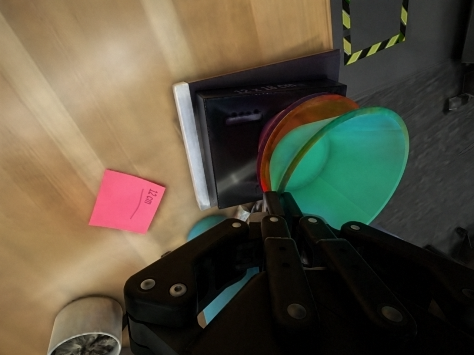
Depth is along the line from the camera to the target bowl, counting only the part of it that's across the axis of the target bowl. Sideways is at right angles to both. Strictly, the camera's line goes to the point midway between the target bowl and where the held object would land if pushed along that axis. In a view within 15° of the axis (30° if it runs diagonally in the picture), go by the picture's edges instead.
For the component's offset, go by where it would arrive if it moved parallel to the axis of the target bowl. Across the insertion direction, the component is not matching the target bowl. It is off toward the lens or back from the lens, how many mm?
Toward the lens, 24.8 mm.
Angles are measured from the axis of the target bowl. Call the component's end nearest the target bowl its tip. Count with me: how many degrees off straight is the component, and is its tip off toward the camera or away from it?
3.7 degrees, toward the camera.
